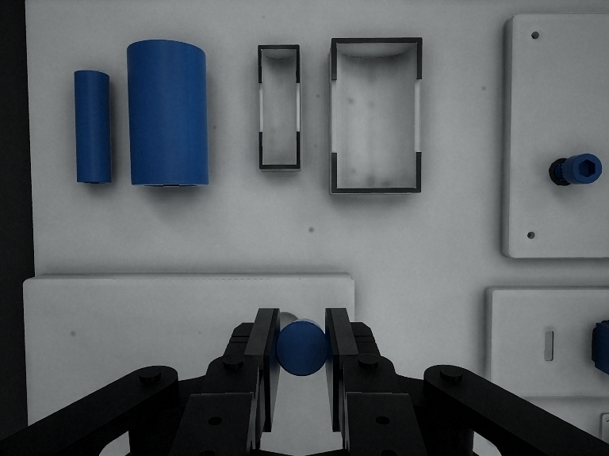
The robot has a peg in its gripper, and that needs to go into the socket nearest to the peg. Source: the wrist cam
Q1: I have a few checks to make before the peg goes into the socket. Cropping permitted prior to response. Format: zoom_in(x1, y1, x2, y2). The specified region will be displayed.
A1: zoom_in(190, 276, 370, 456)
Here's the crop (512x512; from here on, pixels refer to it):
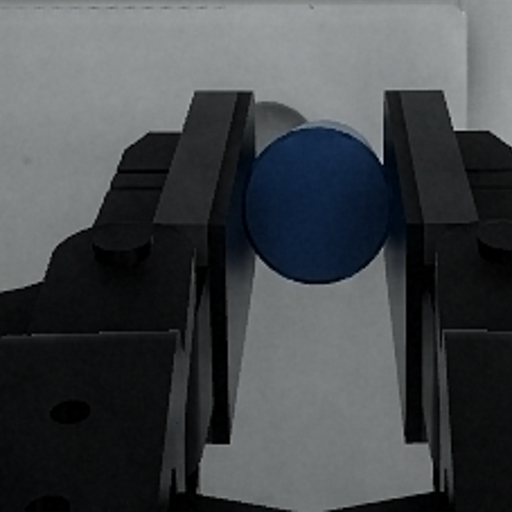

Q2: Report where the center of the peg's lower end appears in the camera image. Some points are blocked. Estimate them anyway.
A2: (324, 177)

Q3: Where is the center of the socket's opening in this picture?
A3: (266, 154)

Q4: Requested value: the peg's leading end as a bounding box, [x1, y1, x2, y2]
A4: [267, 120, 380, 236]

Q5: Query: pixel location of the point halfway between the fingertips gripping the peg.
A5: (319, 194)

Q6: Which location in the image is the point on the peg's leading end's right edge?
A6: (380, 184)

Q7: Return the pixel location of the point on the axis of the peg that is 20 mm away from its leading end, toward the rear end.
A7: (321, 187)

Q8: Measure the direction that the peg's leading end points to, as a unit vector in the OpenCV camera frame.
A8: [0.01, 0.18, 0.98]

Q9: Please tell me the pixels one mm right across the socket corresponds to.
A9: 6.3

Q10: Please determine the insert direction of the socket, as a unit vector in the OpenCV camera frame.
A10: [0.01, -0.05, 1.00]

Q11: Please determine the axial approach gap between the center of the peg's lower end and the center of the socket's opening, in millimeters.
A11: 24.8

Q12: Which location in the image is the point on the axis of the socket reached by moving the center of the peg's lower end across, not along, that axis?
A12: (257, 202)

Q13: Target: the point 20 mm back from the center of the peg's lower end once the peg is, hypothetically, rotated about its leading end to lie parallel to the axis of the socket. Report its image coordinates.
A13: (323, 224)

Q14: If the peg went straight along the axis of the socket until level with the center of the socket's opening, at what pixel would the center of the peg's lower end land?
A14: (325, 132)

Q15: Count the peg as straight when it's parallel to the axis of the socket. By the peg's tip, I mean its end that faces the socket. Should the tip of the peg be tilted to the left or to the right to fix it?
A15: The tip should be tilted to the left.

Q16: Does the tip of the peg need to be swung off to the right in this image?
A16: No.

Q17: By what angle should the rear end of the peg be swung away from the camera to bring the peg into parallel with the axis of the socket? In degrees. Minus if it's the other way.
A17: 13

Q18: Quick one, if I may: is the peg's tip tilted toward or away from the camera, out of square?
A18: Away

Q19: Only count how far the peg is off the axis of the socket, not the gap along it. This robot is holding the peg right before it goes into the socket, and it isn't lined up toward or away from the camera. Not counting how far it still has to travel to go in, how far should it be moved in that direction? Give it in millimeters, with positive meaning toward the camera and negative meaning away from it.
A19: -4.5 mm

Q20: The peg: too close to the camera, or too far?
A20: Too close

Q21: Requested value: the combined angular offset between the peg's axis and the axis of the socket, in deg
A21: 13
